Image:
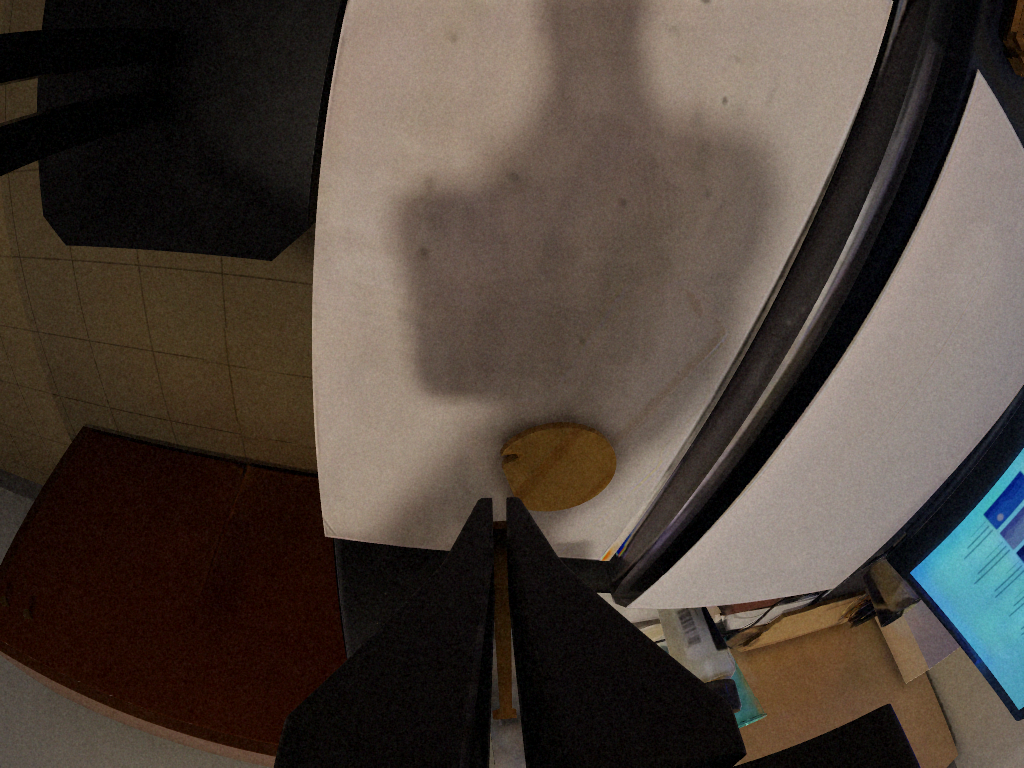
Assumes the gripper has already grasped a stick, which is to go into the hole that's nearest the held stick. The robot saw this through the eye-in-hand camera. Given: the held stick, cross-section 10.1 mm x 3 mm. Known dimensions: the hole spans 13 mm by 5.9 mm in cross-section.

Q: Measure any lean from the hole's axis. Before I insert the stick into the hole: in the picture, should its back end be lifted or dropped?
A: Dropped

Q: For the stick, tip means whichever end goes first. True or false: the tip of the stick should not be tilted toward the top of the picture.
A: False

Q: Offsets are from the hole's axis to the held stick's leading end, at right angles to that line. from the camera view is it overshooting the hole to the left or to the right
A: to the left

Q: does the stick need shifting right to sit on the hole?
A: yes

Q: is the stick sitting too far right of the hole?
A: no

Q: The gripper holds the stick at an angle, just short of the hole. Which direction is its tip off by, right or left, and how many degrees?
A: Left, 4 degrees
